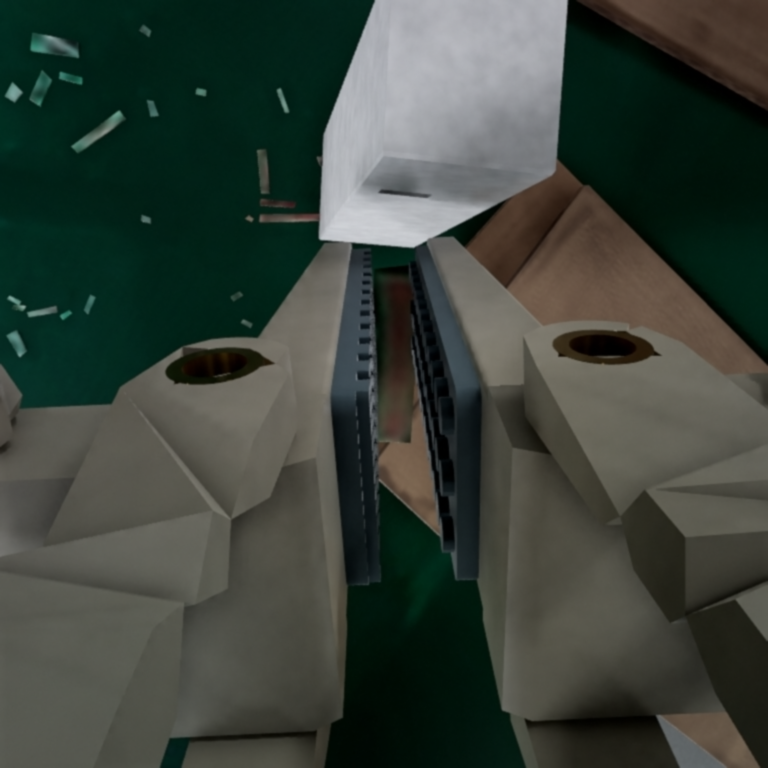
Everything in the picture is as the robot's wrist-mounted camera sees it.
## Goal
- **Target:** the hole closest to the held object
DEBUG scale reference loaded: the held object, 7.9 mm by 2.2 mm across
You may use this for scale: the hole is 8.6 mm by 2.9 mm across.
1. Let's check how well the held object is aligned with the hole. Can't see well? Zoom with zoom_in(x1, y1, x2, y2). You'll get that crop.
zoom_in(260, 160, 570, 470)
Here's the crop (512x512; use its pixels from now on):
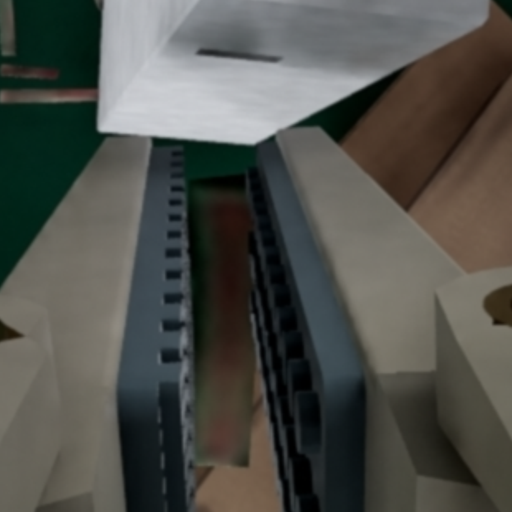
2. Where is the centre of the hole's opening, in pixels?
(239, 56)
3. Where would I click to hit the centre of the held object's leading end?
(228, 170)
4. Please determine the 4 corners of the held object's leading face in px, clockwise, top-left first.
(189, 166), (268, 170), (267, 175), (189, 171)
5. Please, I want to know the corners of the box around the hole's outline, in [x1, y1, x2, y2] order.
[194, 48, 285, 63]
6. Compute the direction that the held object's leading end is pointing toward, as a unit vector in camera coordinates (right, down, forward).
[0.05, -1.00, 0.03]
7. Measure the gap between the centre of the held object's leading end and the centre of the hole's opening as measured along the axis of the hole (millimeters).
11
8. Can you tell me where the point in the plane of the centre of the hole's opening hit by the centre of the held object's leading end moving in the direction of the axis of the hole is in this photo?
(234, 55)
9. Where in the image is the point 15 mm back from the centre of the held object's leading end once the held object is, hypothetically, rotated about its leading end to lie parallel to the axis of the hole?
(220, 320)
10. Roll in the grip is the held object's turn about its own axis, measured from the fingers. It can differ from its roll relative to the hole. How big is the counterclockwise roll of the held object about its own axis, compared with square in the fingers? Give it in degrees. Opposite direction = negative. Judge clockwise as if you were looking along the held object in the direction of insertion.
-0.6
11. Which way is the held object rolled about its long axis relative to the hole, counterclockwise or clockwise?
Counterclockwise
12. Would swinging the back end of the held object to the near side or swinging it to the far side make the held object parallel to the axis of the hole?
Far side
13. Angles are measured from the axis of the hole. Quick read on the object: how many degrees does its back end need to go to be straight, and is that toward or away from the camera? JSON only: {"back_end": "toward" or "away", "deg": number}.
{"back_end": "away", "deg": 5.8}
